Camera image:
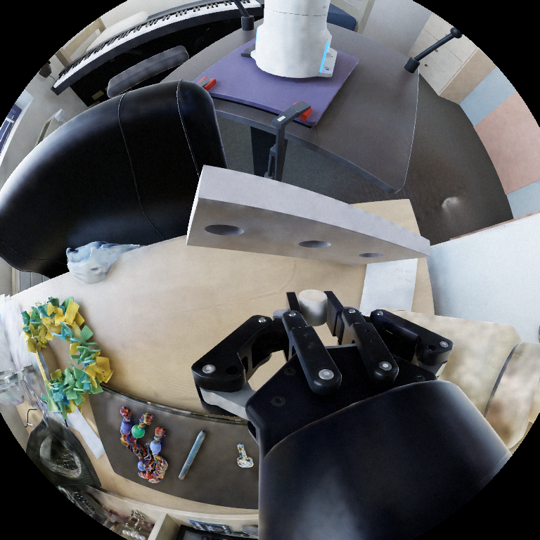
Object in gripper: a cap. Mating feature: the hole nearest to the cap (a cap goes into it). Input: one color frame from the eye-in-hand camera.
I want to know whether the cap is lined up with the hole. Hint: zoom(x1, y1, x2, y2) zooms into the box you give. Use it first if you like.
zoom(240, 200, 360, 320)
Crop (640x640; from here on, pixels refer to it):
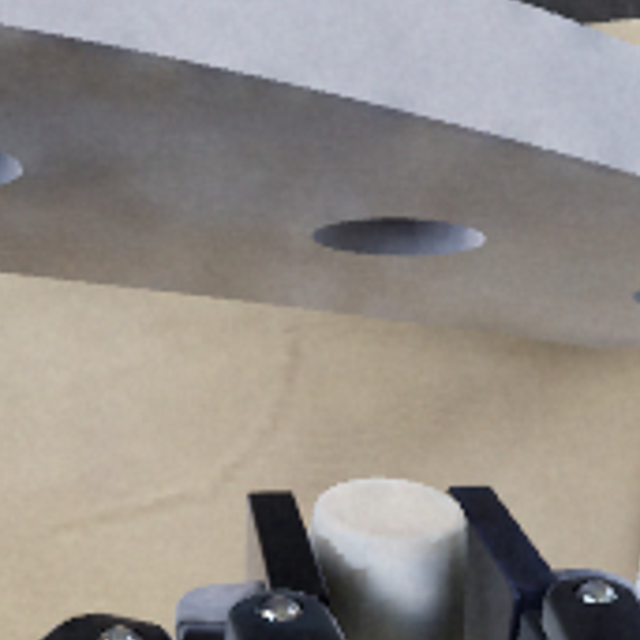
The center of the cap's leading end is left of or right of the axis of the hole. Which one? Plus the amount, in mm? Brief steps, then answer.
Leading end at (391, 505), hole at (398, 238)
Gap along the axis ≈ 38.6 mm
Pushed straight in, it lands at (397, 238)
Its miss has a component of 0.5 px left
Scale that way ≈ 6.82 px/mm
Offset = 0.5 / 6.82 = 0.1 mm
=> Left, 0.1 mm
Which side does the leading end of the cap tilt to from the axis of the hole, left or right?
Right
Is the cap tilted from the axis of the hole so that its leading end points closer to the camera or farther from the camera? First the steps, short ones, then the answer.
If it were straight, the cap would be seen about 91° from end-on
It's seen about 114° from end-on
Its rear end leans 114 - 91 = 23° farther from the camera, so its leading end points closer to the camera
=> Closer
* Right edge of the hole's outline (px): (484, 240)
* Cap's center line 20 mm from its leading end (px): (377, 626)
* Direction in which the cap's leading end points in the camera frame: [0.02, -0.95, -0.31]
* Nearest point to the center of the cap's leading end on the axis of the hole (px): (391, 505)
